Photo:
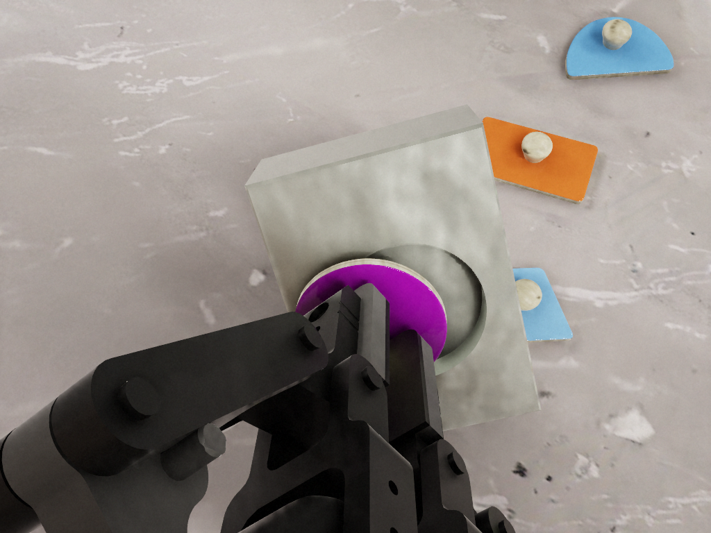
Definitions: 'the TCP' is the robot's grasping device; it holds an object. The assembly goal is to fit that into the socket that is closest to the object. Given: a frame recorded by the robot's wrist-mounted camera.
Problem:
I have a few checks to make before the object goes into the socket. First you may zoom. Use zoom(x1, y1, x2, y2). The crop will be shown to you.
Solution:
zoom(210, 110, 610, 510)
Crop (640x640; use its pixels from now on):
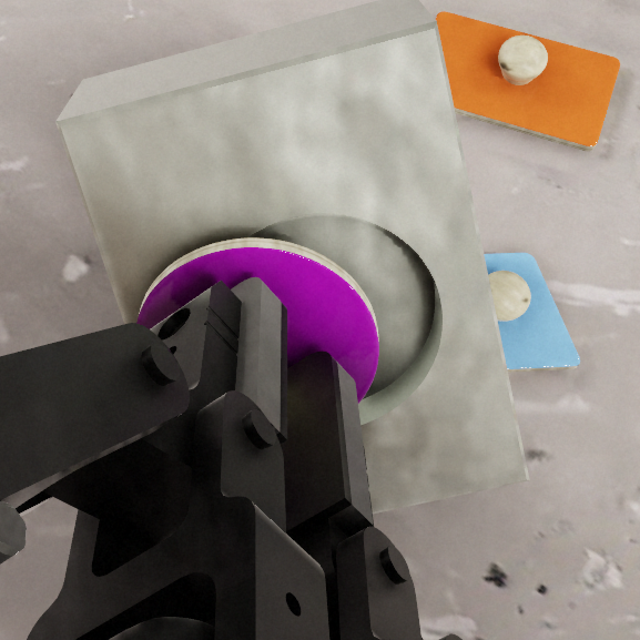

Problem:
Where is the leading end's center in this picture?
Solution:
(257, 339)

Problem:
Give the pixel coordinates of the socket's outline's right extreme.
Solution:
(442, 320)

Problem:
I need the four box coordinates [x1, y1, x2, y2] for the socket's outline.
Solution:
[200, 214, 442, 431]

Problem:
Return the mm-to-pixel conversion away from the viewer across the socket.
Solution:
5.0

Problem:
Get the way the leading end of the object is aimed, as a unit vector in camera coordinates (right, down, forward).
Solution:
[0.08, -0.52, 0.85]

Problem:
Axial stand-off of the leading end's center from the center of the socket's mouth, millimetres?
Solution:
5 mm

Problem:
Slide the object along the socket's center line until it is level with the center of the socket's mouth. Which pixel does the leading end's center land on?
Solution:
(257, 326)

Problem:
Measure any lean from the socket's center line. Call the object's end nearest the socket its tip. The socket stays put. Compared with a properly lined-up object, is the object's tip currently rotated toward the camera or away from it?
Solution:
The tip is rotated 10° toward the camera.

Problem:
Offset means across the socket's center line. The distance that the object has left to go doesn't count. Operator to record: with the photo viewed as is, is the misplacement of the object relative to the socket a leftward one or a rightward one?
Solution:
Leftward

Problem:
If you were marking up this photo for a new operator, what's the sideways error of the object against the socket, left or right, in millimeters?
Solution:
Left, 11 mm

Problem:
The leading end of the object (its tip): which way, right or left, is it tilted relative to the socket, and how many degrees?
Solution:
Right, 4°
